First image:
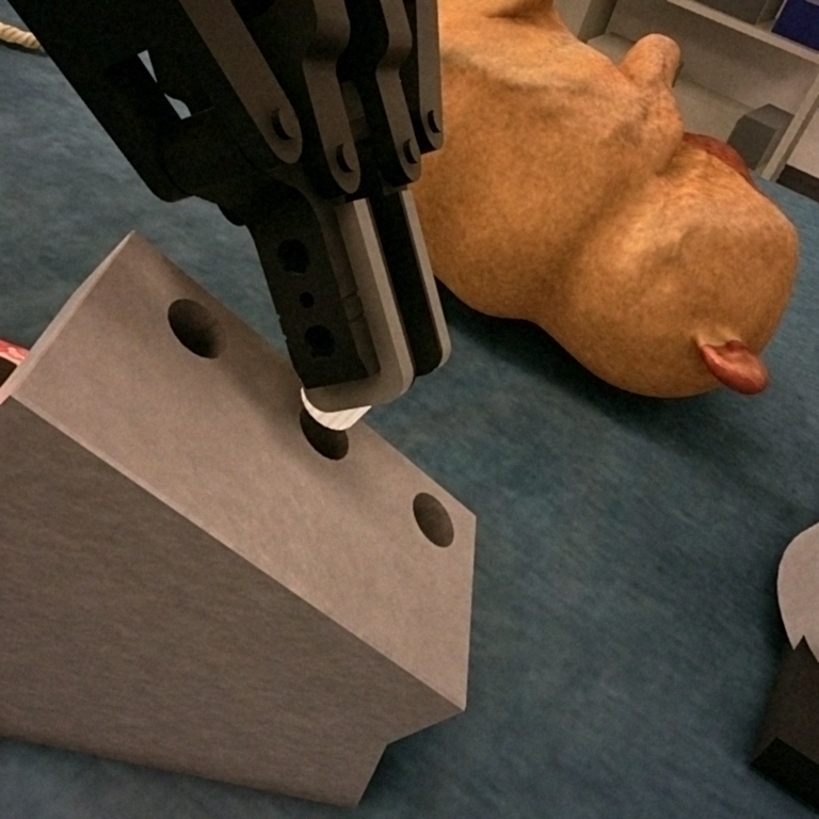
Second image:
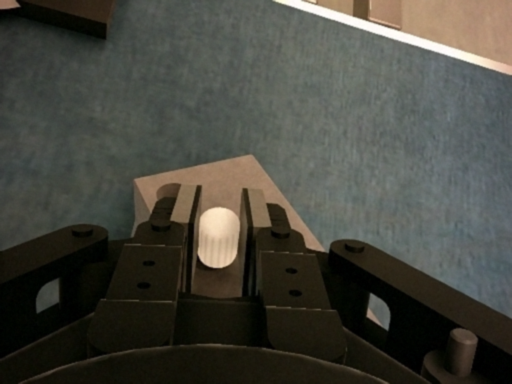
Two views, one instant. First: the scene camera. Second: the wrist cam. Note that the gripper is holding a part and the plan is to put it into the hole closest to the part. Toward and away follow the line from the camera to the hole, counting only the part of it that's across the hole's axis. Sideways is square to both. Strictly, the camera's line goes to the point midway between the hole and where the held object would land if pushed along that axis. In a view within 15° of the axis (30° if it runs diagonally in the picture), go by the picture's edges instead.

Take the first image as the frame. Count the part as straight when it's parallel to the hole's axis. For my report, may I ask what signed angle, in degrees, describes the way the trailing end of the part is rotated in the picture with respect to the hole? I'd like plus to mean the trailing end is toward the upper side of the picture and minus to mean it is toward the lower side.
+7°

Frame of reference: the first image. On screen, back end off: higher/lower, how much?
Higher, 7°

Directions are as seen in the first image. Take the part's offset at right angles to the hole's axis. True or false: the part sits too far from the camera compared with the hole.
False

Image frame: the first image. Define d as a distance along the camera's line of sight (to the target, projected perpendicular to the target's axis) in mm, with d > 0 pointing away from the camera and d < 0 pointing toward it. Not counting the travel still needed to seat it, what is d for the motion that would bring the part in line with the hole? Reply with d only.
3

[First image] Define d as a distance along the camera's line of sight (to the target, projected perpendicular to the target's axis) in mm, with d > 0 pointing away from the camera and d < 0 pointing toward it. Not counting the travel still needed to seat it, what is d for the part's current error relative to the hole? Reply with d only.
-3

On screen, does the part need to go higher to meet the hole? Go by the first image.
No

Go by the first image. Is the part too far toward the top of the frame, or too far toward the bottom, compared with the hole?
Too far toward the top
